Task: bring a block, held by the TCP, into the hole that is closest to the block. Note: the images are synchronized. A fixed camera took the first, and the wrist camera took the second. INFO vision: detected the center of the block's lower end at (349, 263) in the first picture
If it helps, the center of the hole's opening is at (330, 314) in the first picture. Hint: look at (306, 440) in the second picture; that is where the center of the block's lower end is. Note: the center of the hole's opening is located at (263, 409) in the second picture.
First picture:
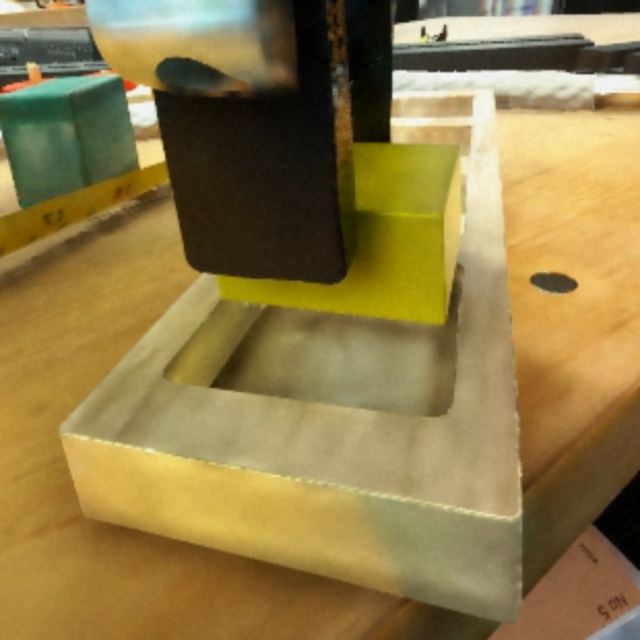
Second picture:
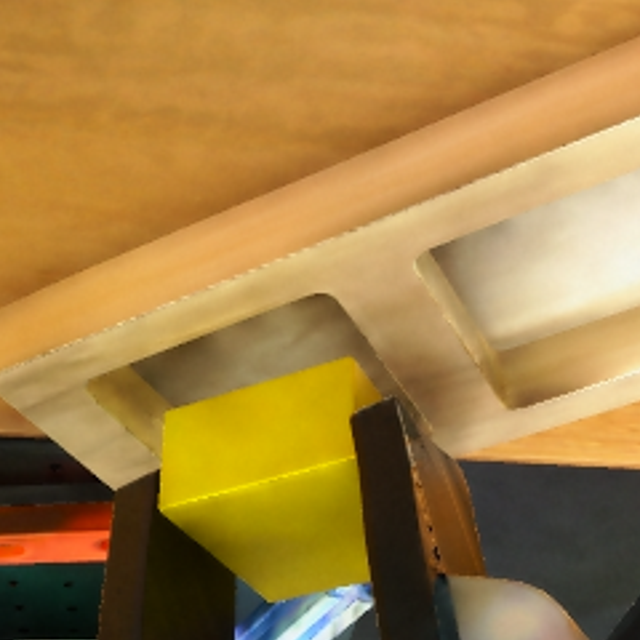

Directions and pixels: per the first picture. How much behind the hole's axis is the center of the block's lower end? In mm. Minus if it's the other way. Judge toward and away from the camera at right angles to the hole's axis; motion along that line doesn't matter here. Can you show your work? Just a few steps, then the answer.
The first picture: leading end at (349, 263), hole at (330, 314)
The second picture: leading end at (306, 440), hole at (263, 409)
Let g be the gap along the axis, d the offset away from the first picture's camera, and s the offset to the right in the first picture
s ≈ 3.6 mm
In the first picture it looks 7.6 mm out along the axis: 0.85 g + 0.53 d - 0.01 s = 7.6
In the second picture it looks 4.6 mm out along the axis: 0.81 g - 0.39 d + 0.43 s = 4.6
Solving: g = 6.0 mm, d = 4.7 mm
Answer: 4.7
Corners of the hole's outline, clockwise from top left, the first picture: (260, 251), (464, 263), (451, 424), (155, 380)
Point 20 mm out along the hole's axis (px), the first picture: (320, 193)
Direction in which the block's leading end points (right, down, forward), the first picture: [0.09, 0.92, 0.37]
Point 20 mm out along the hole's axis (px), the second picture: (268, 530)
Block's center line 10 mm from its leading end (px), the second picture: (308, 502)
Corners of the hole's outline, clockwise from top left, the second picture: (76, 383), (328, 288), (437, 434), (213, 503)
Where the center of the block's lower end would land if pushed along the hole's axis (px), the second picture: (303, 406)
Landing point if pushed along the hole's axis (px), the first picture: (351, 297)
